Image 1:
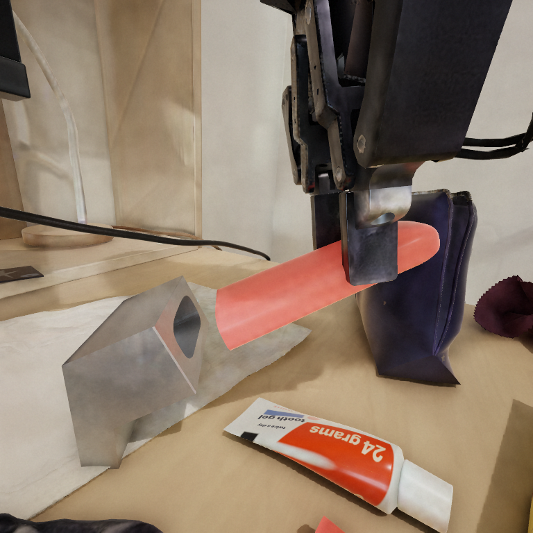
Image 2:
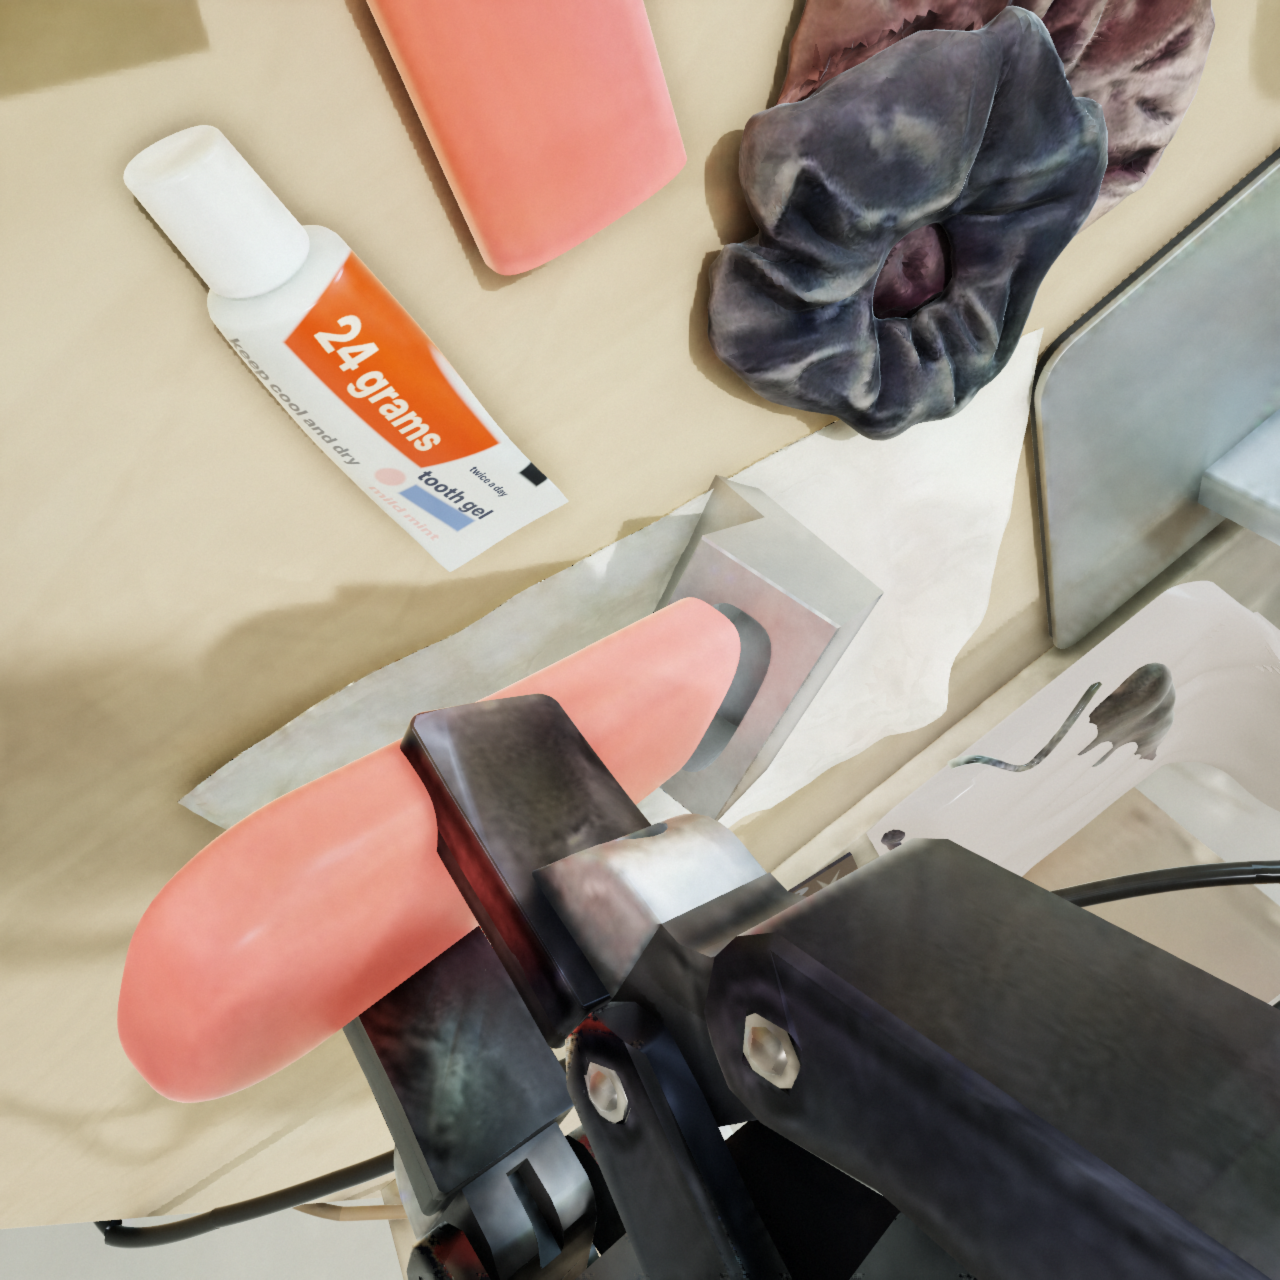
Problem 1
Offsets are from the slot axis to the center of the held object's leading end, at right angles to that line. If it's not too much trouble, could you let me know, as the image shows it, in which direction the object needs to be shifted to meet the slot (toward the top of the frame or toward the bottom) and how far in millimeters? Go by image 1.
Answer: Toward the top of the frame, 3.7 mm
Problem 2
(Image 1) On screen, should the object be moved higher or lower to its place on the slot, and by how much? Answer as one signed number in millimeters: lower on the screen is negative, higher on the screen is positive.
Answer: +3.7 mm
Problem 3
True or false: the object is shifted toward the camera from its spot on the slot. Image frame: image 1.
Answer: True
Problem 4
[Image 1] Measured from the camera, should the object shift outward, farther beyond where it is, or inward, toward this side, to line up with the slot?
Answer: Outward
